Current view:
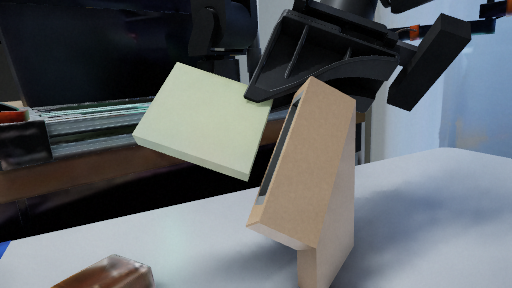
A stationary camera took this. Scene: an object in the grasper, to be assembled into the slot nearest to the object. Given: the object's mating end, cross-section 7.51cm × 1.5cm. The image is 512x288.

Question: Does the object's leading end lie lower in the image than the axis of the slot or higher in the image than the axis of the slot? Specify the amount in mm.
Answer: 0 mm
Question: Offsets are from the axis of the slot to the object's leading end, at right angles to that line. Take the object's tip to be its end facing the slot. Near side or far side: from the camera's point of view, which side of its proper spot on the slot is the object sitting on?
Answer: Far side
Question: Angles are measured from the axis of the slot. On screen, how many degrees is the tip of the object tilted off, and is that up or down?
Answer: 11°, up
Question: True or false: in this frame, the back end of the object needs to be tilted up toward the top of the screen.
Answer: True
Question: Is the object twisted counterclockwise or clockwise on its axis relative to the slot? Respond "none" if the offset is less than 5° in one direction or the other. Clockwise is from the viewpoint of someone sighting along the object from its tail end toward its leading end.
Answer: Counterclockwise
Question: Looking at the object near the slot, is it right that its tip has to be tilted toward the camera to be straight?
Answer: No
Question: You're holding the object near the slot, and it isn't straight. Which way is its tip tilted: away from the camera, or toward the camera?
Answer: toward
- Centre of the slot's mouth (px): [280, 144]
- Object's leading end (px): [261, 135]
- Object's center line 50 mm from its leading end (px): [194, 116]
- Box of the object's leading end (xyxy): [247, 93, 274, 181]
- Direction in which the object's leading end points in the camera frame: [0.96, 0.27, -0.06]
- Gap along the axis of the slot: 11 mm
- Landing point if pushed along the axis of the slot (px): [275, 141]
